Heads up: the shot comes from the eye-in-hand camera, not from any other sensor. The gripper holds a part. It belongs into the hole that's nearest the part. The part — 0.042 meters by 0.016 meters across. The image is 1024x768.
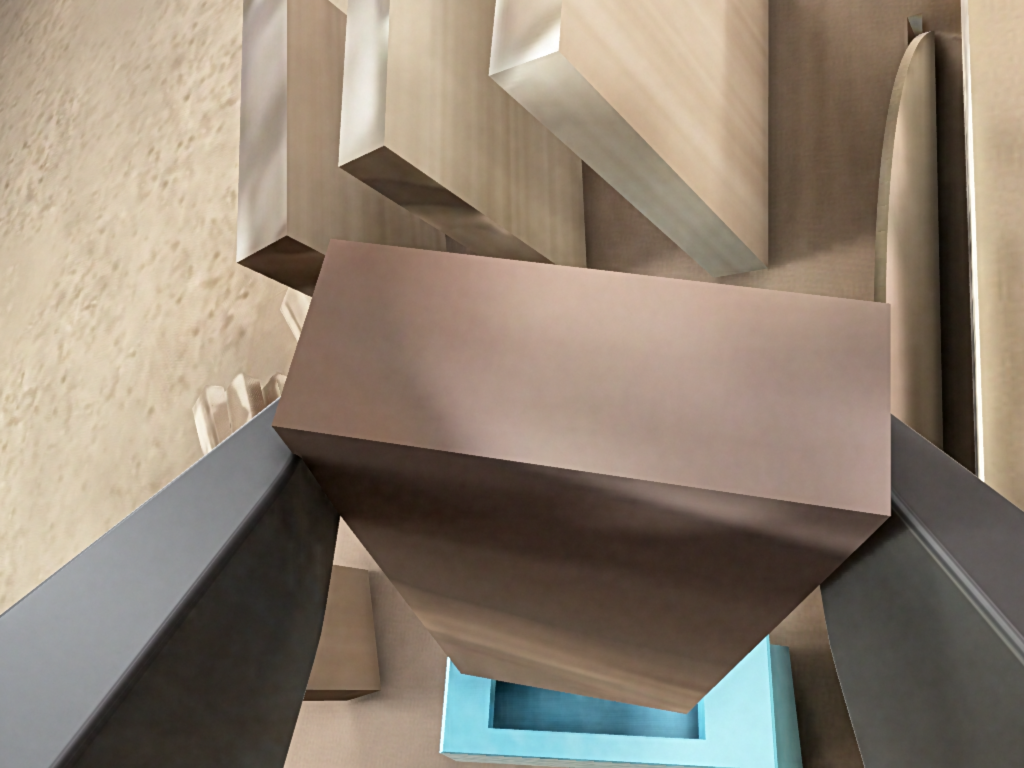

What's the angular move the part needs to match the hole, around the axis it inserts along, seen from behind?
7 degrees counterclockwise

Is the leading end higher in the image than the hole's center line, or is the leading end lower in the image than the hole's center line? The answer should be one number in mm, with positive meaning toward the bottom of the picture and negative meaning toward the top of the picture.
-5.1

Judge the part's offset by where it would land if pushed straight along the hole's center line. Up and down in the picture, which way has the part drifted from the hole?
Up

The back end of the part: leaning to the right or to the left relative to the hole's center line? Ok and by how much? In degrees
0°

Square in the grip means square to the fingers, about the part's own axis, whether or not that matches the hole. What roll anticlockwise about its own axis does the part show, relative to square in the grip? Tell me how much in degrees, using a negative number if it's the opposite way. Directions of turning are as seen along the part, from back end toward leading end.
-8
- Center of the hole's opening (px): (596, 689)
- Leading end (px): (578, 649)
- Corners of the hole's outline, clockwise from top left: (493, 641), (702, 651), (705, 739), (487, 728)
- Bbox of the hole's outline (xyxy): [487, 641, 705, 739]
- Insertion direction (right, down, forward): [0.07, 0.44, 0.90]
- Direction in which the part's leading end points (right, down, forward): [0.06, 0.44, 0.90]
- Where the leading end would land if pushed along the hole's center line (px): (578, 663)
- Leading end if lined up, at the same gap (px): (597, 677)
